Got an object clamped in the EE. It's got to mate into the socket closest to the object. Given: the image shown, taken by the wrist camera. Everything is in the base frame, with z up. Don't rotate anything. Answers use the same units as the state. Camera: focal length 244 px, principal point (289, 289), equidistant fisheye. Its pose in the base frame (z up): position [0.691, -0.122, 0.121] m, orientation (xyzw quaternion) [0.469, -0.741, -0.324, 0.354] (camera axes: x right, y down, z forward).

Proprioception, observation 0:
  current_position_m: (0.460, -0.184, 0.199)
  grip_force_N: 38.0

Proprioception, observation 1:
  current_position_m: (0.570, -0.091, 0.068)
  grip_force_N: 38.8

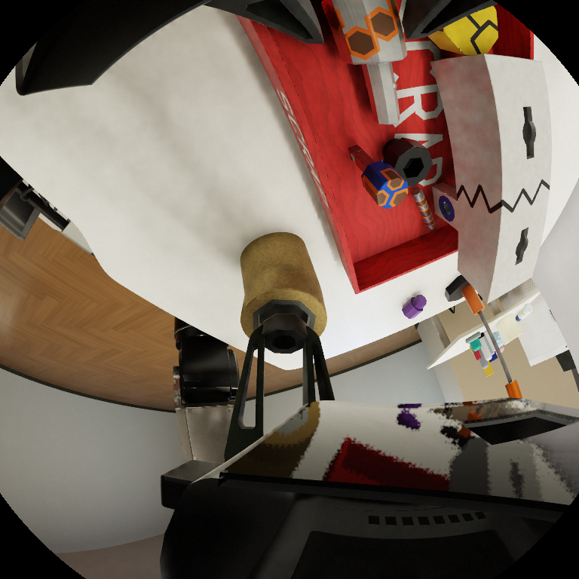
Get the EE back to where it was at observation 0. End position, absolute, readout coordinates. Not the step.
(0.460, -0.184, 0.199)
